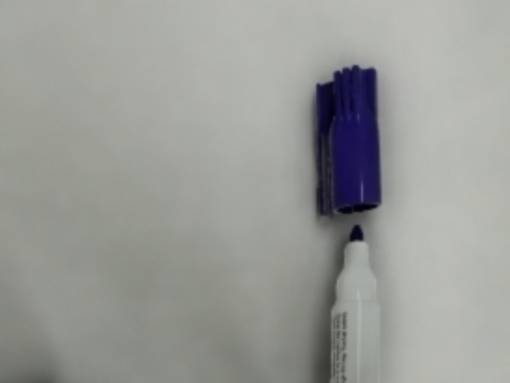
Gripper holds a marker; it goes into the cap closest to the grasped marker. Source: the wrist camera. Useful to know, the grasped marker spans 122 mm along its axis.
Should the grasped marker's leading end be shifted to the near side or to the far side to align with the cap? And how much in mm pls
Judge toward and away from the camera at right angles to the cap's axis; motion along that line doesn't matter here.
Can't tell exactly from this view: probably between 6.0 mm to the near side and 7.0 mm to the far side. A closer look or another angle would help.

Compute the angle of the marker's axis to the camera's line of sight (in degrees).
59°

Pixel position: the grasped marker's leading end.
(356, 225)

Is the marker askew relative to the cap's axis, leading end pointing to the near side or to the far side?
far side

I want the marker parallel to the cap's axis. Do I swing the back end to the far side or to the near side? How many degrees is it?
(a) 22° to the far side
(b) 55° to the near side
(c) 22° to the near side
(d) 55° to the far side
a

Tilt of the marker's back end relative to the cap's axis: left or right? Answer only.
left

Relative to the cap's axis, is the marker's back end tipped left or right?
left

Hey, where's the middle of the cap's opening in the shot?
(357, 208)

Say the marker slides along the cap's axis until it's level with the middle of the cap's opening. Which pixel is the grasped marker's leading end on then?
(356, 208)

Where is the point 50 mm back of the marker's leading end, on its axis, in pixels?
(354, 373)
